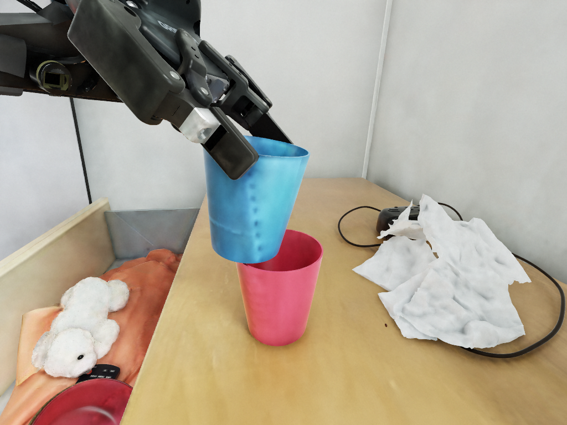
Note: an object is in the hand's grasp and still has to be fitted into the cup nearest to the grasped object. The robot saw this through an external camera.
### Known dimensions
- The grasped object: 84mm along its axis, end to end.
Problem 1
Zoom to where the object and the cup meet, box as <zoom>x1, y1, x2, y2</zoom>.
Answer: <zoom>70, 80, 360, 370</zoom>
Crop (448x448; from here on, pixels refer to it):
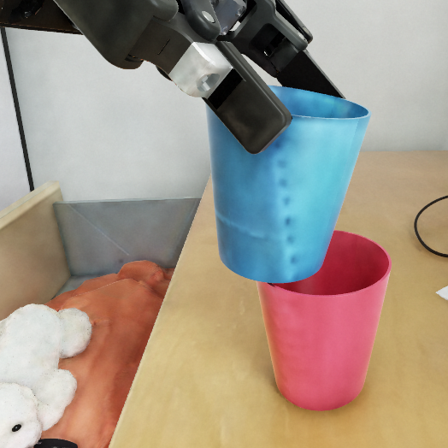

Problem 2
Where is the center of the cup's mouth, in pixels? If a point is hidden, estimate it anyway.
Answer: (322, 257)

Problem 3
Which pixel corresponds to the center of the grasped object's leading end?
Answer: (272, 253)

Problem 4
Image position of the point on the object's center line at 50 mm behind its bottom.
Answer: (282, 166)

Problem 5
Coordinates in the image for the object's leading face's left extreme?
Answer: (219, 248)

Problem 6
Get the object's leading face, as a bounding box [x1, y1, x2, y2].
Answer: [218, 229, 323, 283]

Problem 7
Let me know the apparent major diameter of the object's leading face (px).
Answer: 105 px

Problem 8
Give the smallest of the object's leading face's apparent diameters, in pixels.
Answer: 54 px

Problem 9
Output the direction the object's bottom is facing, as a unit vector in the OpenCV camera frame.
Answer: [-0.16, 0.91, 0.38]

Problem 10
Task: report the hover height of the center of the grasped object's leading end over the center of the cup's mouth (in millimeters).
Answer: 4 mm

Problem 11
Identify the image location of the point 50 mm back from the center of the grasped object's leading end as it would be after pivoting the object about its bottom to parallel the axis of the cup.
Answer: (269, 164)

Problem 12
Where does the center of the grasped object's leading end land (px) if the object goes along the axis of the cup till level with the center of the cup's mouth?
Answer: (272, 260)

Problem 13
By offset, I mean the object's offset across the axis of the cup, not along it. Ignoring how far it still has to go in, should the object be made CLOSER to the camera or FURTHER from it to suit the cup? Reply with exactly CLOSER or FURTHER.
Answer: FURTHER

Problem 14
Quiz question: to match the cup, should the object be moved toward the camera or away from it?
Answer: Away from it

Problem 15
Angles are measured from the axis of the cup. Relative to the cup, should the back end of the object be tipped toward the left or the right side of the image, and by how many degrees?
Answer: Toward the left side, 8 degrees

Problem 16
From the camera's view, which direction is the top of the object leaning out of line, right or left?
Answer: Right

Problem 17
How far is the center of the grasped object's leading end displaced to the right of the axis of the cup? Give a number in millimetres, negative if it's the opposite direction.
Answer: -28

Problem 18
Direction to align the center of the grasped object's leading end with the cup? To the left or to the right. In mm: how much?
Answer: Right, 28 mm

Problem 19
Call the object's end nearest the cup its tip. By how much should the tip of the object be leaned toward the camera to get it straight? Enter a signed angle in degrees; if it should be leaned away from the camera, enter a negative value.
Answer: 2°

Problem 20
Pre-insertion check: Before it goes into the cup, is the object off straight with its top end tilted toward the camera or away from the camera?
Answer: Its top end is tilted 2° toward the camera.

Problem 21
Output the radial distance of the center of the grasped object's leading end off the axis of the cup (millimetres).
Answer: 28 mm
